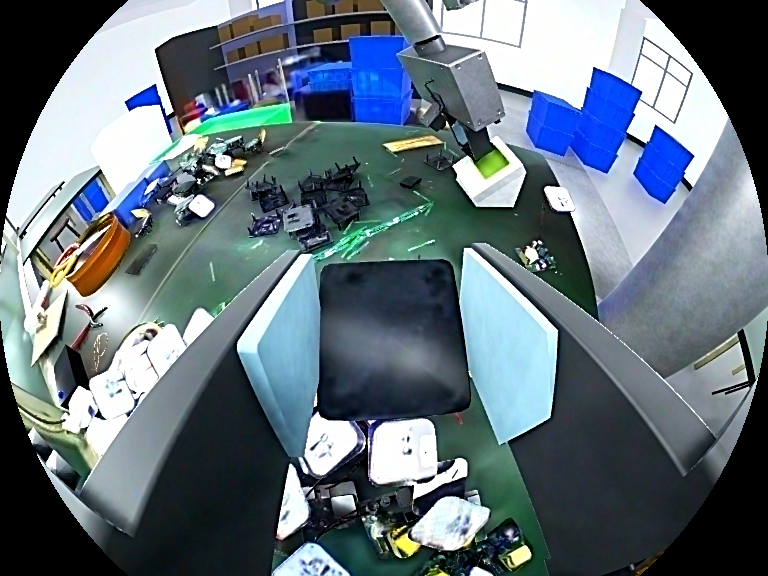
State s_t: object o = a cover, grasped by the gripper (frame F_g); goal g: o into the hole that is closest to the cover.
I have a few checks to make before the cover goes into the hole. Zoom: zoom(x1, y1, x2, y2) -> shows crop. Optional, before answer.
zoom(430, 110, 530, 210)
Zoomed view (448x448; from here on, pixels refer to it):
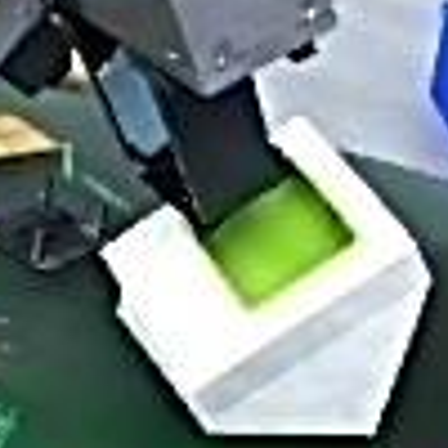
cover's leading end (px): (212, 168)
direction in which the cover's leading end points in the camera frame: [0.73, 0.20, 0.66]

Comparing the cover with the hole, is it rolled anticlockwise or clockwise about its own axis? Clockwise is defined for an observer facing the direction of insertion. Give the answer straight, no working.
anticlockwise

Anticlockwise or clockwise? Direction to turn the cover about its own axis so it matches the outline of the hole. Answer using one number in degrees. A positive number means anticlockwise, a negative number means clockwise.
-9

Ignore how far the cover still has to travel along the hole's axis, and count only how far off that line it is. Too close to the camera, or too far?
Too far.

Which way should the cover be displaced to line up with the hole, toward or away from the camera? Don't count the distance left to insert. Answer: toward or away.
toward
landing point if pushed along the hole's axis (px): (224, 187)

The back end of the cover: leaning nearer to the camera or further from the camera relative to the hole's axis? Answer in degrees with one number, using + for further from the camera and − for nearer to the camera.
2
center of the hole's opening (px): (268, 229)

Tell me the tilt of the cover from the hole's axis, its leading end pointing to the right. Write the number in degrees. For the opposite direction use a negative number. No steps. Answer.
6

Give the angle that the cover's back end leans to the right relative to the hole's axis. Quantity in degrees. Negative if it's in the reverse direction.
-6

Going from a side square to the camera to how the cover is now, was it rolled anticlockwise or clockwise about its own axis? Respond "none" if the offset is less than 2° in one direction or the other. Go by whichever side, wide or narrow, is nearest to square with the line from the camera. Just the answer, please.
anticlockwise
